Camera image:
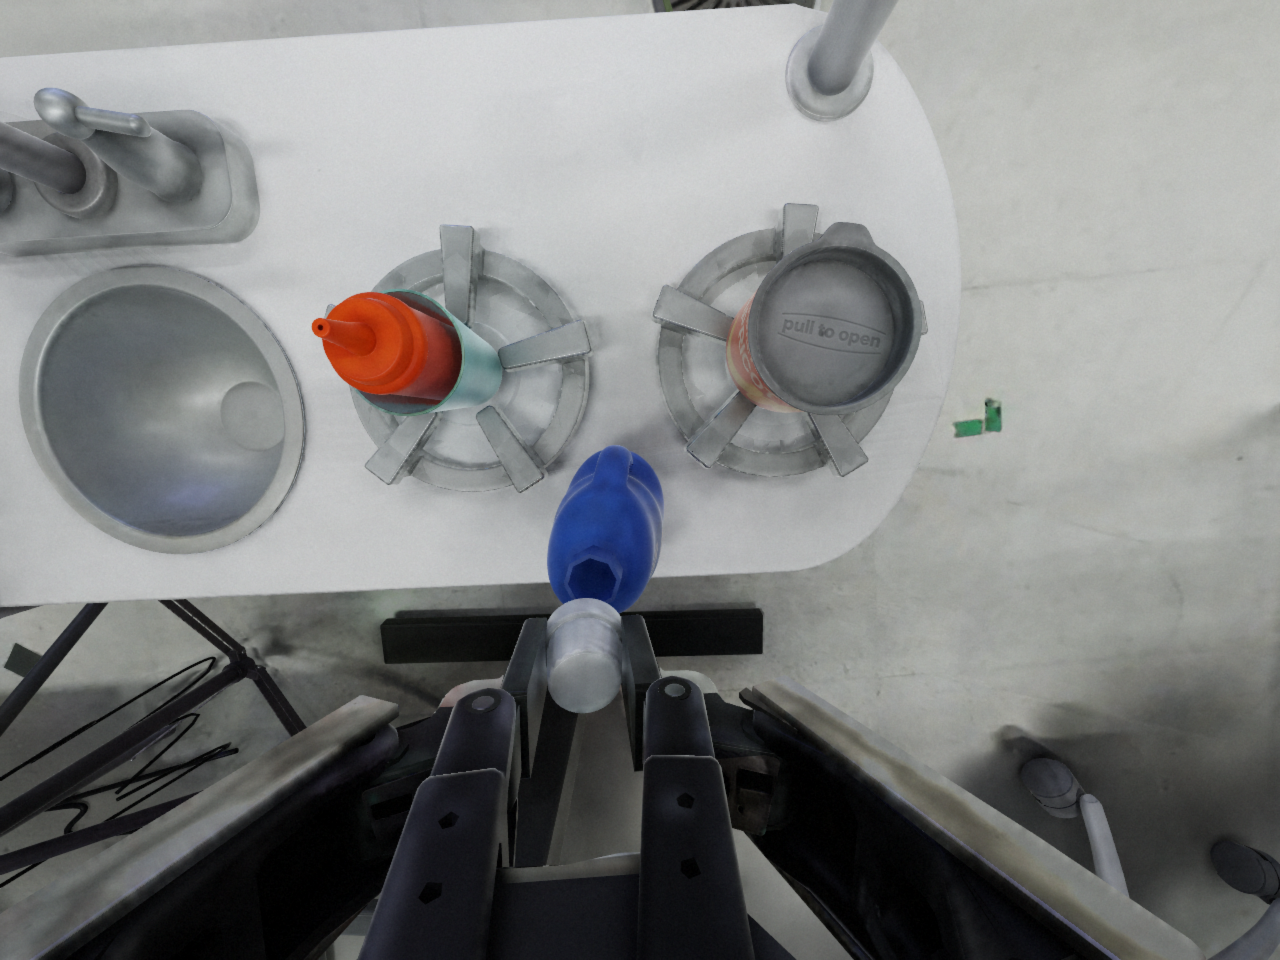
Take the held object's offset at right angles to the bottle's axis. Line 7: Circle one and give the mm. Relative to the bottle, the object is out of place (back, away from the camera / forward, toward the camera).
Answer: Back, away from the camera, 10.4 mm

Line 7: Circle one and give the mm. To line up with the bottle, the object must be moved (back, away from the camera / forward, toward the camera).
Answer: Forward, toward the camera, 10.4 mm

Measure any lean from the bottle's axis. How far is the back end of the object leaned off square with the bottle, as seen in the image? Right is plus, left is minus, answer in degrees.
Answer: 8°

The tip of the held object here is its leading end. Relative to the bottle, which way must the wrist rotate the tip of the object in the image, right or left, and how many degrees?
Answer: Right, 8 degrees

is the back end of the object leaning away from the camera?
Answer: yes

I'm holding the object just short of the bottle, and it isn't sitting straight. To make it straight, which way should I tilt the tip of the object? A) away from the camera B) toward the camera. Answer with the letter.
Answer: A
